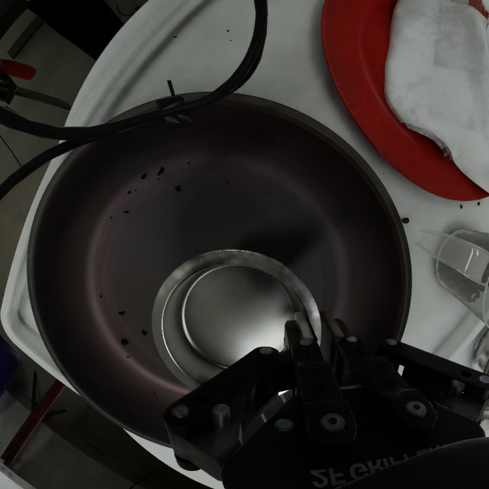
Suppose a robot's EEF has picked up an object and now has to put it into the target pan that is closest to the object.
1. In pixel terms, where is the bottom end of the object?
(238, 319)
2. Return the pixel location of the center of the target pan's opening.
(204, 328)
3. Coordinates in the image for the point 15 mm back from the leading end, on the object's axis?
(235, 329)
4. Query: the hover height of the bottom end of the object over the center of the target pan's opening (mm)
6.3
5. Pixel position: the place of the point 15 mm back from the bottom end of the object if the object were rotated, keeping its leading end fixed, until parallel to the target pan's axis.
(238, 331)
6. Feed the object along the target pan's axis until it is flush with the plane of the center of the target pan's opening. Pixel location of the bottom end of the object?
(238, 315)
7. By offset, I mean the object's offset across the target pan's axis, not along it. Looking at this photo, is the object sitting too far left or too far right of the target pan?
It's sitting too far right.
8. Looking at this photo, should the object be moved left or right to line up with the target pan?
It should be moved left.
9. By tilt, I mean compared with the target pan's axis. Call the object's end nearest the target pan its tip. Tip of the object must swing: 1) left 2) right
1
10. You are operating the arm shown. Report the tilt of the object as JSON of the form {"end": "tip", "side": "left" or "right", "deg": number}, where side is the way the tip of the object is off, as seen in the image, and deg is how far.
{"end": "tip", "side": "right", "deg": 6}
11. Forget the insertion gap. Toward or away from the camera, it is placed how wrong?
Too much toward the camera
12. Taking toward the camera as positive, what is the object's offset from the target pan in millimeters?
14.5 mm
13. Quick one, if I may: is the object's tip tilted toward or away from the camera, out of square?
Away
